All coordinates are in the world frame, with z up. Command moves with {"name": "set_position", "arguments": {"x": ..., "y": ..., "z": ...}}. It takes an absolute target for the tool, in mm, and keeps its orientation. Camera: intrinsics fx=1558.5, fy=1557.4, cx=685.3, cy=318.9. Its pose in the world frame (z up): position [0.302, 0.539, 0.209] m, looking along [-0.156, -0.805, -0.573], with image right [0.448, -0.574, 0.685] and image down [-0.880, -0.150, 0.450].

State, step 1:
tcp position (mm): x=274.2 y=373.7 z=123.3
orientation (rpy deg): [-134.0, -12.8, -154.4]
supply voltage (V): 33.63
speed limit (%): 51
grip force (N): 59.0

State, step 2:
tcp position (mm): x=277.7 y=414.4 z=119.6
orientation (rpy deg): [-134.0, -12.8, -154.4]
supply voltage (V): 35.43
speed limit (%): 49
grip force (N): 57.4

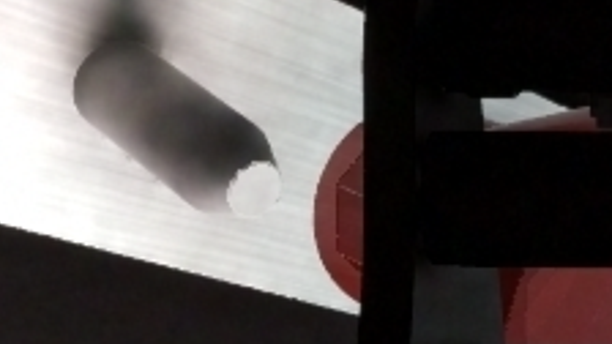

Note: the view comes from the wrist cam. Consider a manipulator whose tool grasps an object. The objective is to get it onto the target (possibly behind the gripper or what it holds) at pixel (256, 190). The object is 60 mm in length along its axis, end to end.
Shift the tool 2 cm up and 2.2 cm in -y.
{"name": "set_position", "arguments": {"x": 277.7, "y": 392.4, "z": 139.6}}
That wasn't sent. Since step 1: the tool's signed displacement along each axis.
x=3.5 y=40.7 z=-3.7
